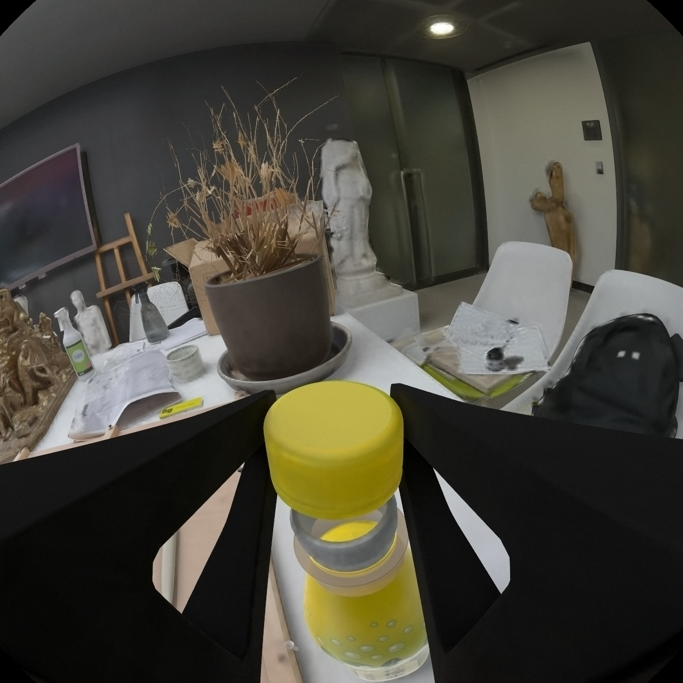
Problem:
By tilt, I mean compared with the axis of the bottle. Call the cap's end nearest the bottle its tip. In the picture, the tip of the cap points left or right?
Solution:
left

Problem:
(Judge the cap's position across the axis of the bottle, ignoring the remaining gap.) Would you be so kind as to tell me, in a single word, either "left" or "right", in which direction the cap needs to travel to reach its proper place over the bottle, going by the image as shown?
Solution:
left

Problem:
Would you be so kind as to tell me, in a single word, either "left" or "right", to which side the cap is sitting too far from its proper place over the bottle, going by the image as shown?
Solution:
right

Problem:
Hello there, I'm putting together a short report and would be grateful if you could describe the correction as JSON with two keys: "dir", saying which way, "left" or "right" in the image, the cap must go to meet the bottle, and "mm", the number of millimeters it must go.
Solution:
{"dir": "left", "mm": 1.1}

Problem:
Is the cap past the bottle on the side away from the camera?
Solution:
Yes
